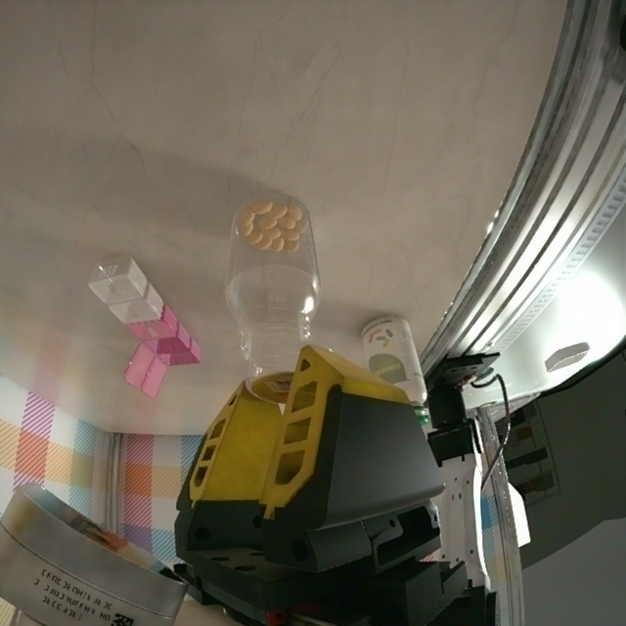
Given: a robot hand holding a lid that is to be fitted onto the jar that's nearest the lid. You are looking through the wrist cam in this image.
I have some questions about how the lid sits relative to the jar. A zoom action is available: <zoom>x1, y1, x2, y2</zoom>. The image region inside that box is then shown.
<zoom>200, 230, 390, 420</zoom>
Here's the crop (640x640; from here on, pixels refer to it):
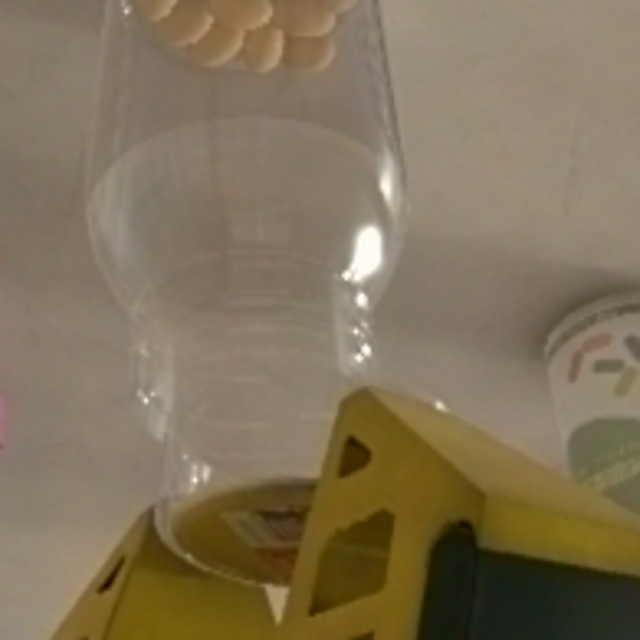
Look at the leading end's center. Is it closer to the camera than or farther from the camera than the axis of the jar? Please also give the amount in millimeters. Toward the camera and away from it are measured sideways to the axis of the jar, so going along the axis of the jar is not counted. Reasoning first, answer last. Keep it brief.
Leading end at (314, 437), jar at (254, 410)
Gap along the axis ≈ 6.1 mm
Pushed straight on, it lands at (311, 397)
Its miss has a component of 10.2 px closer to the camera
Scale that way ≈ 3.4 px/mm
Offset = 10.2 / 3.4 = 3.0 mm
=> closer, 3.0 mm
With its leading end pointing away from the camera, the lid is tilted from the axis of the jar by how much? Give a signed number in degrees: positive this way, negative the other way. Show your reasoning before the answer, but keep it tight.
If it were straight, the lid would be seen about 65° from end-on
It's seen about 62° from end-on
Its rear end leans 65 - 62 = 3° closer to the camera, so its leading end points farther from the camera
=> 3
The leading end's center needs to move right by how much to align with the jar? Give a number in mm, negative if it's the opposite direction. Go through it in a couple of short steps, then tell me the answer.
Leading end at (314, 437), jar at (254, 410)
Gap along the axis ≈ 6.1 mm
Pushed straight on, it lands at (311, 397)
Its miss has a component of 57.4 px right
Scale that way ≈ 7.35 px/mm
Offset = 57.4 / 7.35 = 7.8 mm
=> -7.8
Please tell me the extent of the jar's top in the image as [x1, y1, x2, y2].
[132, 348, 375, 460]
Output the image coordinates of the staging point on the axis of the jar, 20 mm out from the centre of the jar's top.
(260, 548)
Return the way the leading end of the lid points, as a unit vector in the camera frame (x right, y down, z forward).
[0.03, -0.80, 0.59]
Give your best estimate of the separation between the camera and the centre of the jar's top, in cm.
14.4 cm
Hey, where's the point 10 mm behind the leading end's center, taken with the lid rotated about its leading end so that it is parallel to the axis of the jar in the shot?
(319, 508)
